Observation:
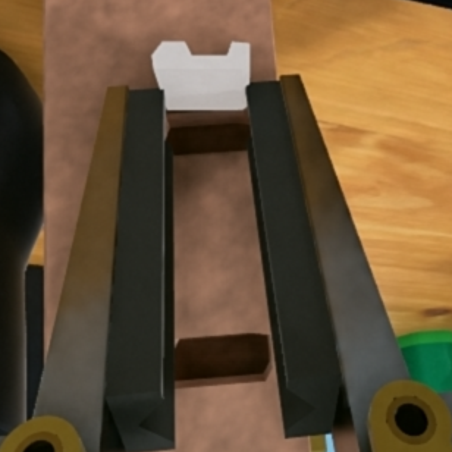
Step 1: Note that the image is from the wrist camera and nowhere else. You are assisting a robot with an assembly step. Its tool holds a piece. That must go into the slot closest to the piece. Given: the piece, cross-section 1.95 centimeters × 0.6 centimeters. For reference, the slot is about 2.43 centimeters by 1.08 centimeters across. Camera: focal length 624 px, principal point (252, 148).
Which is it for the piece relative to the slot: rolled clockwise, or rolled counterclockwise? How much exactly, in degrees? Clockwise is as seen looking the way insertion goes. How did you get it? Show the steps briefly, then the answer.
Across its leading end, its midline runs from (165, 98) to (249, 97)
Matched to the slot, that would run from (165, 100) to (249, 95)
So it's rolled about 4° clockwise
Final answer: clockwise, 4°
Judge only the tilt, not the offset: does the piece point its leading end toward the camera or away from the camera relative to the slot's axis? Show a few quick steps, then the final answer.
If it were straight, the piece would be seen about 18° from end-on
It's seen about 23° from end-on
Its rear end leans 23 - 18 = 5° away from the camera, so its leading end points toward the camera
Final answer: toward
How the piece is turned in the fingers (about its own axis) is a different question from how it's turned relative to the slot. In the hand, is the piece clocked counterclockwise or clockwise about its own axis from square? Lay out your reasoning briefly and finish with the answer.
Across its leading end, its midline runs from (165, 98) to (249, 97)
Square in the fingers, that would run from (165, 101) to (249, 94)
So it's rolled about 5° clockwise
Final answer: clockwise
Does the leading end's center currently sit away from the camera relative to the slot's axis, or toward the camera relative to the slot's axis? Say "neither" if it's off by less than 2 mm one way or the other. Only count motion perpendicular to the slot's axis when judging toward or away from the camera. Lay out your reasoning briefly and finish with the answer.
Leading end at (207, 97), slot at (204, 132)
Gap along the axis ≈ 10.2 mm
Pushed straight in, it lands at (209, 110)
Its miss has a component of 20.7 px away from the camera
Scale that way ≈ 3.9 px/mm
Offset = 20.7 / 3.9 = 5.3 mm
Final answer: away
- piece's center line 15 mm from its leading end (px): (203, 70)
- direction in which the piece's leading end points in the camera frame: [-0.01, 0.31, 0.95]
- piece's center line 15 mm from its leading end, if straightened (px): (204, 76)
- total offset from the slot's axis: 5.7 mm
